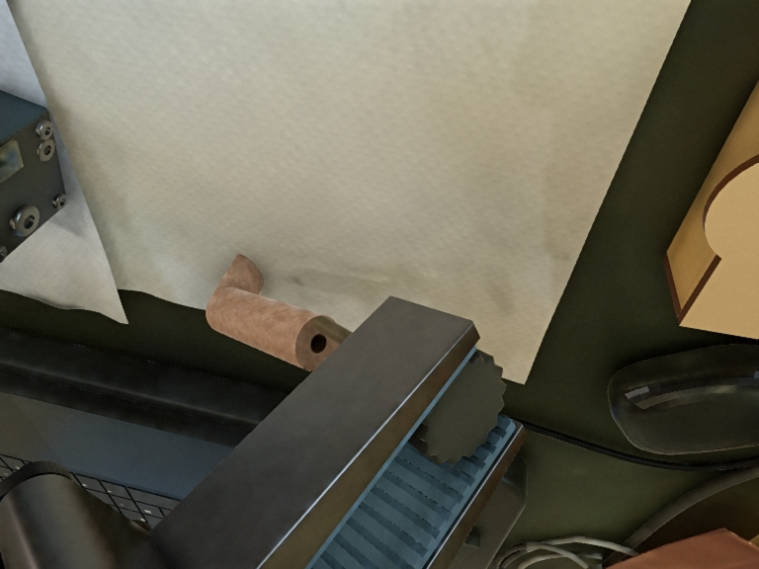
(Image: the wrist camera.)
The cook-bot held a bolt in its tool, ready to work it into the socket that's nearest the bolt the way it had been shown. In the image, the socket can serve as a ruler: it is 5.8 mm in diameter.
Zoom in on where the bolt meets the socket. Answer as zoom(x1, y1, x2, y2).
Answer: zoom(260, 270, 370, 380)
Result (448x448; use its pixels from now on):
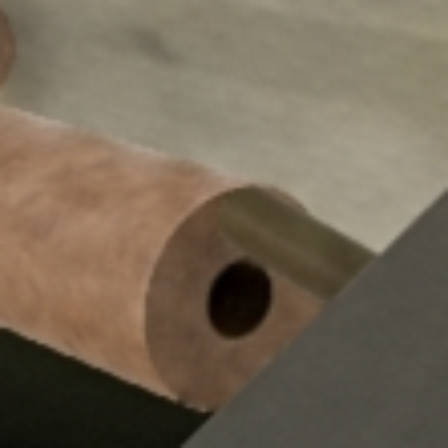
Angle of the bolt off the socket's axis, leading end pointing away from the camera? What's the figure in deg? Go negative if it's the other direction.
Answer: 4
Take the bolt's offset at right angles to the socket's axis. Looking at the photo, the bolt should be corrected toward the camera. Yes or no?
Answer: No
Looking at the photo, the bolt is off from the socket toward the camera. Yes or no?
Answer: Yes
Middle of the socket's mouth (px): x=240, y=298
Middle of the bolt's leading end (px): x=243, y=215
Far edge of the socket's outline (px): x=268, y=307
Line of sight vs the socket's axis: 40°
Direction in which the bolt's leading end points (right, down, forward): [-0.60, -0.25, 0.76]
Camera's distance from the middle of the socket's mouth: 16.6 cm
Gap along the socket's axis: 4.8 mm
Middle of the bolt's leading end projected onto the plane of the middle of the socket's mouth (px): x=203, y=202
